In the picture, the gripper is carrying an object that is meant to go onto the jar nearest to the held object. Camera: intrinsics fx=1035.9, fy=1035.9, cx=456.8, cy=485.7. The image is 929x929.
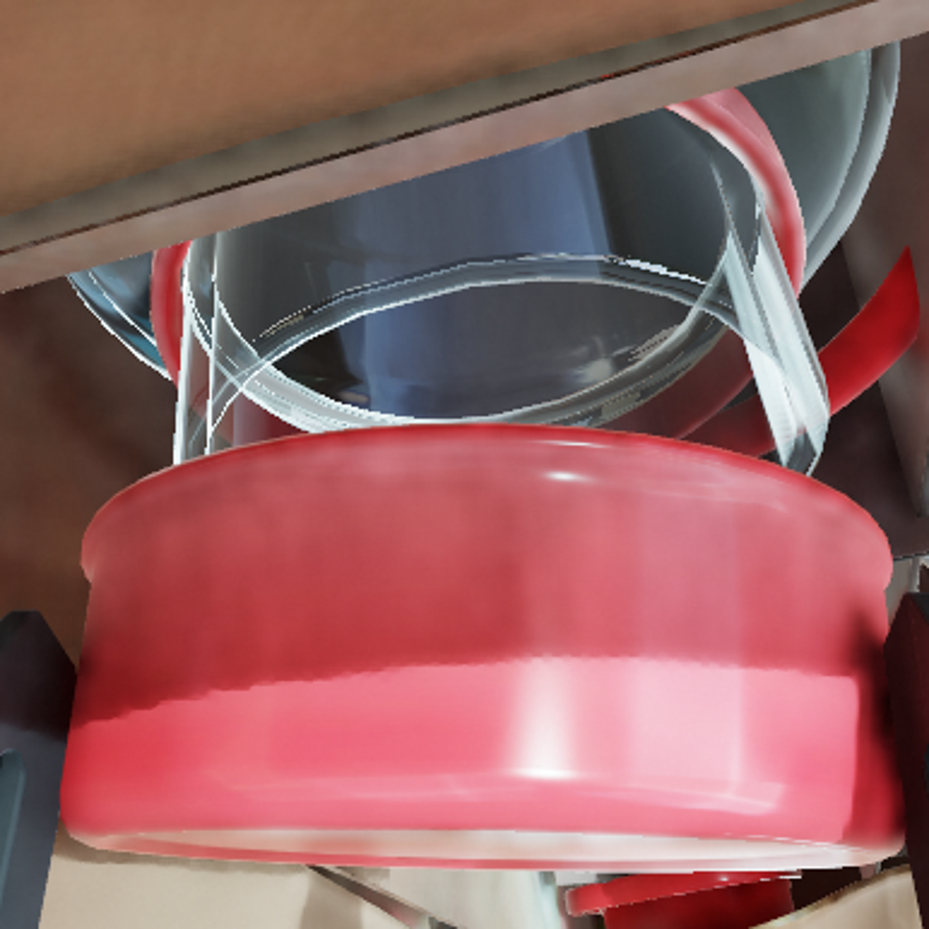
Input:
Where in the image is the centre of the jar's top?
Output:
[502, 497]

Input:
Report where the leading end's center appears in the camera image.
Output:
[482, 585]

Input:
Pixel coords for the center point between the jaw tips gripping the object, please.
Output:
[461, 632]

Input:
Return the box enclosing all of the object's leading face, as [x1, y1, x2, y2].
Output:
[84, 420, 890, 667]

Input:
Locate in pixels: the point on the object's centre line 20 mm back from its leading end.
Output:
[480, 725]

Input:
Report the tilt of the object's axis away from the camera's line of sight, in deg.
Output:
73

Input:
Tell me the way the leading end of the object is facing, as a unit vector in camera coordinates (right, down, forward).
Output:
[0.02, -0.93, 0.38]

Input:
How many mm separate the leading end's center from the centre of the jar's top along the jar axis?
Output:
15.3 mm

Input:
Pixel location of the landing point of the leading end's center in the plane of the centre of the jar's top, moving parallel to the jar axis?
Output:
[472, 496]

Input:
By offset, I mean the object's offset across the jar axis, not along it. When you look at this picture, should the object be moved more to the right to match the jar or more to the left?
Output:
right

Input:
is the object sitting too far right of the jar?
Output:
no

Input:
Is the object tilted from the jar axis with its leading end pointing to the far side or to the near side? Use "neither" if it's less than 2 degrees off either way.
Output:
Near side

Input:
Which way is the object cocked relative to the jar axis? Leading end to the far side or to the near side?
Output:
Near side

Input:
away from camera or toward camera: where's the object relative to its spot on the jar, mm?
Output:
toward camera, 1.2 mm

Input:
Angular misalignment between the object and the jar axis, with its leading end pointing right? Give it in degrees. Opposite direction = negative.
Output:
+7

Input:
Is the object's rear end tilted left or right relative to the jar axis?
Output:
Left

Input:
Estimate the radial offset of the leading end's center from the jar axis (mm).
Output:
4.8
